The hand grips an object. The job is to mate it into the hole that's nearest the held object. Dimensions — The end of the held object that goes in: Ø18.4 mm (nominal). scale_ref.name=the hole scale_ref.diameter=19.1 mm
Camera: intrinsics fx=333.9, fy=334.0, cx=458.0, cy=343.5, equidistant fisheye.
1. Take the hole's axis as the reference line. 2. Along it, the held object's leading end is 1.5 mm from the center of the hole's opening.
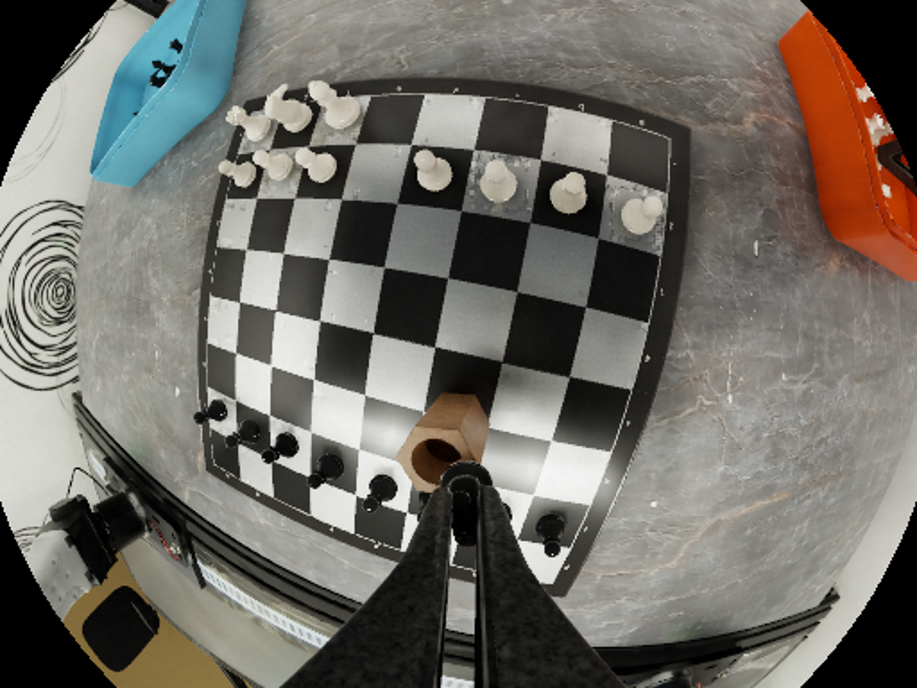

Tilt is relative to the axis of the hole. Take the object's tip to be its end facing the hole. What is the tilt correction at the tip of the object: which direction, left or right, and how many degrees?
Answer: Right, 7°

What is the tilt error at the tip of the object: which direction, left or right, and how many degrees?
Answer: Left, 7°
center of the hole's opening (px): (436, 462)
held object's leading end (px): (466, 480)
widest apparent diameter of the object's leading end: 50 px
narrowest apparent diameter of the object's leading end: 41 px
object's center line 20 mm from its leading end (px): (465, 513)
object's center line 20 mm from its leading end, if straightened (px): (456, 512)
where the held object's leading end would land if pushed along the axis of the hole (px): (467, 478)
